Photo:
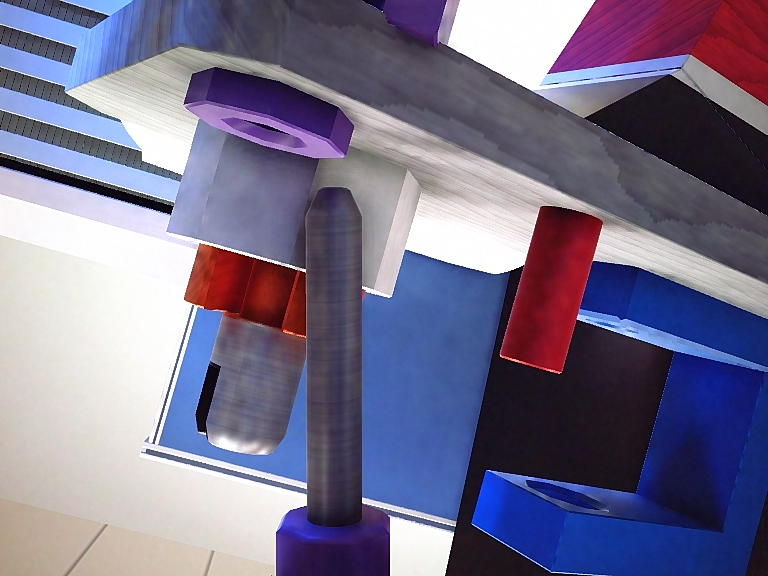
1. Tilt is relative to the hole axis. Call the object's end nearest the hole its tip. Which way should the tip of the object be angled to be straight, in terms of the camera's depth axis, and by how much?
Away from the camera, 3°

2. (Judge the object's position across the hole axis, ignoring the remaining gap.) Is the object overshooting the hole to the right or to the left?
right

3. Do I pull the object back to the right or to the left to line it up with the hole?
left

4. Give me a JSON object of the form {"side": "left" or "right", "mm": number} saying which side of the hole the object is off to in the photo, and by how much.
{"side": "right", "mm": 9.6}

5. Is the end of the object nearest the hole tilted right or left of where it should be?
left

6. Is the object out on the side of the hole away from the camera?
Yes
